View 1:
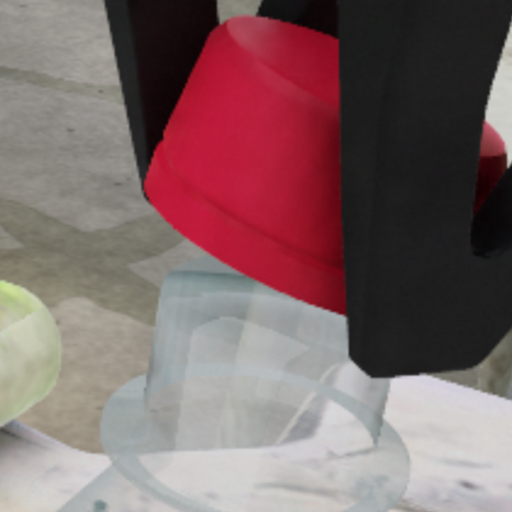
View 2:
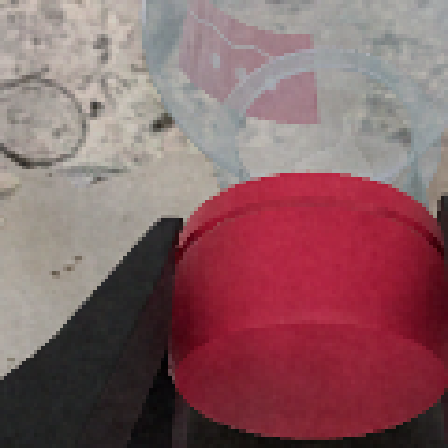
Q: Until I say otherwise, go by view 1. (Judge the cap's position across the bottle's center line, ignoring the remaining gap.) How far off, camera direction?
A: 4 mm too close to the camera.
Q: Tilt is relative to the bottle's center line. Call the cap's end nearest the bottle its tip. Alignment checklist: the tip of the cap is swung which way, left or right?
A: left
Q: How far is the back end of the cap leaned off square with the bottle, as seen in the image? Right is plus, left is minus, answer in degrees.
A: 14°
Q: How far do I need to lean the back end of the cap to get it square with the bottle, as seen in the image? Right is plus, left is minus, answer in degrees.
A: -14°
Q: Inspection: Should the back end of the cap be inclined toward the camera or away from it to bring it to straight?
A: The back end should be inclined 7° toward the camera.
